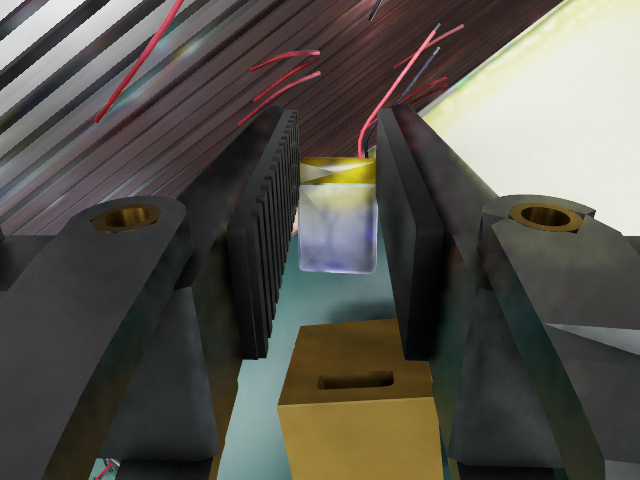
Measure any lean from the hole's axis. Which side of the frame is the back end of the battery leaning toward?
Right
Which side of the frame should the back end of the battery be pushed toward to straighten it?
Left
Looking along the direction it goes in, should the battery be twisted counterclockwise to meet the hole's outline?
Yes.
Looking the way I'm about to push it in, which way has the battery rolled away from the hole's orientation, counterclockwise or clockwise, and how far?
Clockwise, 3°.
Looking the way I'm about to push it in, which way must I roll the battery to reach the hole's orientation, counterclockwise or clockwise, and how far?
Counterclockwise, 3°.
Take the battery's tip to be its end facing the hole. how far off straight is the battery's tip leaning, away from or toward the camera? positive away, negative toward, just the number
-4°
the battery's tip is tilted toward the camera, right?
yes
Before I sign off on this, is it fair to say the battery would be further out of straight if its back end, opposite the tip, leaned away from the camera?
Yes
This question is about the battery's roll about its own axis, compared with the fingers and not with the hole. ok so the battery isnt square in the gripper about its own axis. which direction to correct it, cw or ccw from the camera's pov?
ccw
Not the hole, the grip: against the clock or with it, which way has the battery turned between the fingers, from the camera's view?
with
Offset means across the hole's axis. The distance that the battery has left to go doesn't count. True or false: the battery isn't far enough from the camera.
False
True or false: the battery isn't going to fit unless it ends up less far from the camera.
True
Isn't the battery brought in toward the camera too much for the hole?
No
